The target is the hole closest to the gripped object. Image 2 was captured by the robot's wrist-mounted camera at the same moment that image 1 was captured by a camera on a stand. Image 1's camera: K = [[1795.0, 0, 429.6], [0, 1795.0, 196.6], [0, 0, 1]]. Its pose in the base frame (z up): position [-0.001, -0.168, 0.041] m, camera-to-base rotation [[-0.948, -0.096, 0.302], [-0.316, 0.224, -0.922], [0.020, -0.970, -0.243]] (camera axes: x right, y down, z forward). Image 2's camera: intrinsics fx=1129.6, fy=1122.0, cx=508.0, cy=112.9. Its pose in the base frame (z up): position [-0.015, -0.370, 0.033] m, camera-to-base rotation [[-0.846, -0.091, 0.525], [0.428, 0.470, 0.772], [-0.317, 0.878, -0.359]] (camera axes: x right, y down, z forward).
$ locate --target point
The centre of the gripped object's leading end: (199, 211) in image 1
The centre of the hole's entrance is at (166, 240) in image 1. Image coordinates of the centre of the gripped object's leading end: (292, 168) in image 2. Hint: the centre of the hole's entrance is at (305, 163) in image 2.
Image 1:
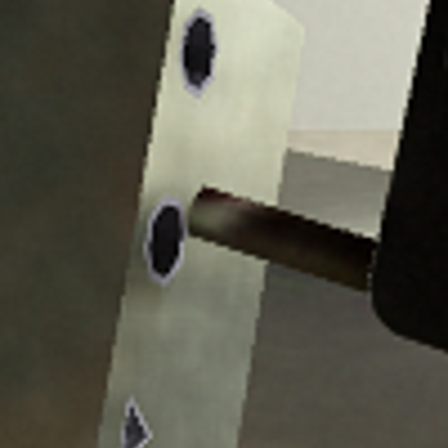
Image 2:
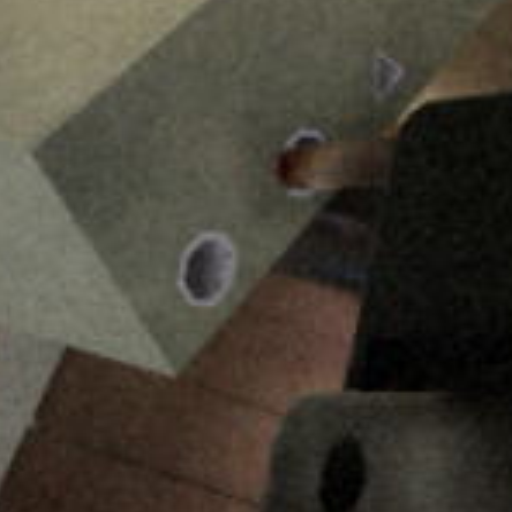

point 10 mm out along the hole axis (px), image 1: (285, 253)
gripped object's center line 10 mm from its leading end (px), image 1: (315, 248)
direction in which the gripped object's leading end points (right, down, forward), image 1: [-0.93, -0.29, 0.24]
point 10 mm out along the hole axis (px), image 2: (384, 175)
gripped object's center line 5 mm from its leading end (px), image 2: (334, 164)
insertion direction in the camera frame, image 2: [-0.85, -0.09, 0.52]
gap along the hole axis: 1.4 mm
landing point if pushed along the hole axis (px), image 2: (280, 166)
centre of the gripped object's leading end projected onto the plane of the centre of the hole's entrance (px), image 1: (182, 209)
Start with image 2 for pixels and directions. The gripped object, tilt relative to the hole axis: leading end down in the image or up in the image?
down
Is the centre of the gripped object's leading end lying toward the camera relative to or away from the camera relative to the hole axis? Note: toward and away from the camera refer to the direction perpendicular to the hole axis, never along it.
toward
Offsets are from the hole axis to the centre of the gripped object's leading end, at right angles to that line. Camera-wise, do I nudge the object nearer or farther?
farther
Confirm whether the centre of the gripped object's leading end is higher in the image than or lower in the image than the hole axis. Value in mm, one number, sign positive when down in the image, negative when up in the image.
0.7
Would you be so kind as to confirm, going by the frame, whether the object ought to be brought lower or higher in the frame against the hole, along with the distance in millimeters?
Higher, 0.7 mm
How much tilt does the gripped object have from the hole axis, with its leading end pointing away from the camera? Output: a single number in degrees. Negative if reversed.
-4
